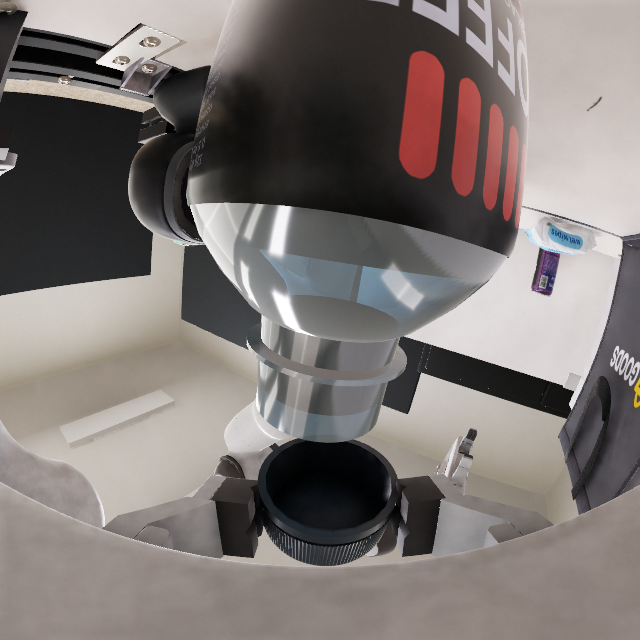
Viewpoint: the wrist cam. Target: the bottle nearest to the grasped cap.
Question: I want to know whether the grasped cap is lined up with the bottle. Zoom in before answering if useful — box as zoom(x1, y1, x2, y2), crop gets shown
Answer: zoom(170, 290, 480, 600)
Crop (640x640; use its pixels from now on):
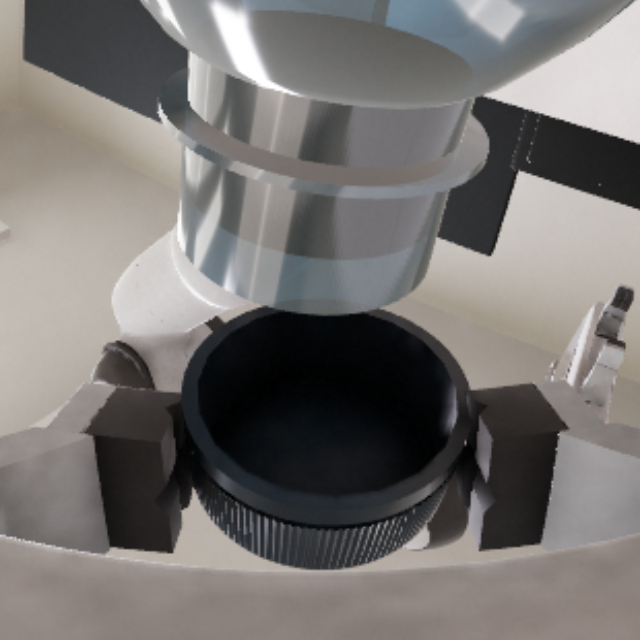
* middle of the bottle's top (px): (304,234)
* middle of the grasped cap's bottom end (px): (328,389)
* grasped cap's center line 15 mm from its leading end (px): (320,452)
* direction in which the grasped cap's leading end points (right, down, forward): [0.06, -0.94, -0.33]
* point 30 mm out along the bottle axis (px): (276,395)
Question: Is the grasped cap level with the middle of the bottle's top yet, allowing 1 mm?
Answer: no
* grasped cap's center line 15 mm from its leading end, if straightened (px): (311,456)
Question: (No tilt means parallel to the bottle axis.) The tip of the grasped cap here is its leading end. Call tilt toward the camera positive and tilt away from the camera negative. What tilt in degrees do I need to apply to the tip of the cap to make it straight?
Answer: -3.7°
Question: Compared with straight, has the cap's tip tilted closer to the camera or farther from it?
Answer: Closer to the camera.
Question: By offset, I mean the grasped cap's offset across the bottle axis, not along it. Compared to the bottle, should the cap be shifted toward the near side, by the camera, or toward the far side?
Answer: Toward the far side, 7 mm.
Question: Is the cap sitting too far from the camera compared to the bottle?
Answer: No
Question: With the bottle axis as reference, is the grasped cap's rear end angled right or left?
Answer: right
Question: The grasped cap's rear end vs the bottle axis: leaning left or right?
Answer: right
